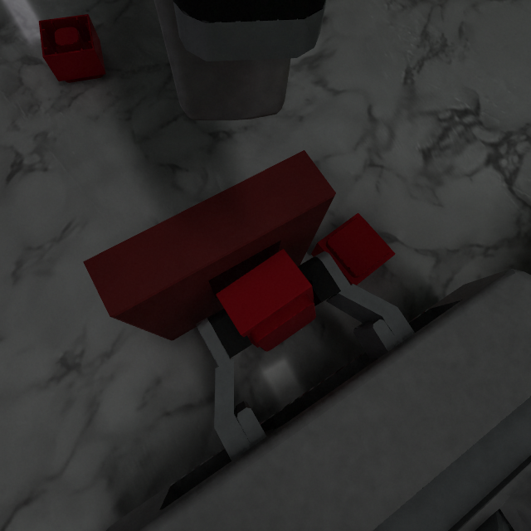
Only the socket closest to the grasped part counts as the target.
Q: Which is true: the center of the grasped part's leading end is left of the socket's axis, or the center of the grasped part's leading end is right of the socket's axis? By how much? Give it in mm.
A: Right, 1.5 mm

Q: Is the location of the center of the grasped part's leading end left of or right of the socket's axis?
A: Right

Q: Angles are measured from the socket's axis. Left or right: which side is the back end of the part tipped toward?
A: Right

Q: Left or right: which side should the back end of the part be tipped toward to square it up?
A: Left

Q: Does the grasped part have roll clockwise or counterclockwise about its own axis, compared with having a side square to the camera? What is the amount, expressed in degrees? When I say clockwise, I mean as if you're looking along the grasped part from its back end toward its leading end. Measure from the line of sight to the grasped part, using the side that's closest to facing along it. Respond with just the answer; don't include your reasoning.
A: Clockwise, 1°

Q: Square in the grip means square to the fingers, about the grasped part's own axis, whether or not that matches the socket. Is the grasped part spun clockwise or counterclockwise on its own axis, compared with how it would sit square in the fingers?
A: Counterclockwise

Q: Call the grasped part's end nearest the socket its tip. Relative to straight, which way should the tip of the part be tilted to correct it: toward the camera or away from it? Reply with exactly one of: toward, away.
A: toward

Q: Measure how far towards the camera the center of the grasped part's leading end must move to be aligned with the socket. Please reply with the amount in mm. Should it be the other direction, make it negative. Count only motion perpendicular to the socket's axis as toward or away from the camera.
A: +1.3

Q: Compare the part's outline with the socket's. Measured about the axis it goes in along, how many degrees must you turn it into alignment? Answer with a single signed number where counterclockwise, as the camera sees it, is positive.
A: -8 degrees

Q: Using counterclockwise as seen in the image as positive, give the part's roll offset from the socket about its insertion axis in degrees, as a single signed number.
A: 8
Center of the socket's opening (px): (245, 271)
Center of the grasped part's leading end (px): (257, 283)
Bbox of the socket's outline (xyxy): [208, 239, 281, 298]
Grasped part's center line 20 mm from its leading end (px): (283, 321)
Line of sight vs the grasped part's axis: 68°
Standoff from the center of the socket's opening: 7.0 mm
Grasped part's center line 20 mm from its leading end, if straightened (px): (282, 324)
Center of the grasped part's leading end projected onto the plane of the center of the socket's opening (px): (249, 270)
